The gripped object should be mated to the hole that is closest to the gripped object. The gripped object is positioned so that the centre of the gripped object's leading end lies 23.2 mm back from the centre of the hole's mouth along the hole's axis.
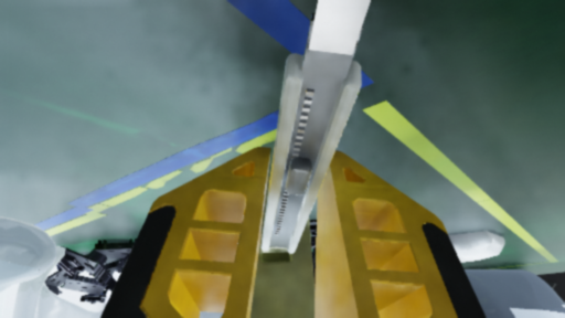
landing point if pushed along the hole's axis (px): [275, 254]

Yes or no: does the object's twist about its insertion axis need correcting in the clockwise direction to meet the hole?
No

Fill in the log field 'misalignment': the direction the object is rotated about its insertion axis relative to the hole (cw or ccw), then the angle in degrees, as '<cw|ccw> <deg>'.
cw 8
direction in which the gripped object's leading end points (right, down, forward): [-0.09, 0.49, 0.87]
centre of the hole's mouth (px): [276, 254]

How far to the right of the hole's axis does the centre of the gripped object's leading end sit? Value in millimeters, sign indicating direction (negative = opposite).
0

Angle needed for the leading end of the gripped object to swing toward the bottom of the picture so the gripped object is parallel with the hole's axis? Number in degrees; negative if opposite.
-6
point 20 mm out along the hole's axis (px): [278, 246]
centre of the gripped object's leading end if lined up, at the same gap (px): [278, 245]
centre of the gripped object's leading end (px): [278, 245]
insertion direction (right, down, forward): [-0.06, 0.40, 0.91]

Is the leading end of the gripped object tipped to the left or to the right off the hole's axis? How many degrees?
left, 1 degree
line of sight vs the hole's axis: 11 degrees
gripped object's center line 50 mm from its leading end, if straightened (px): [286, 215]
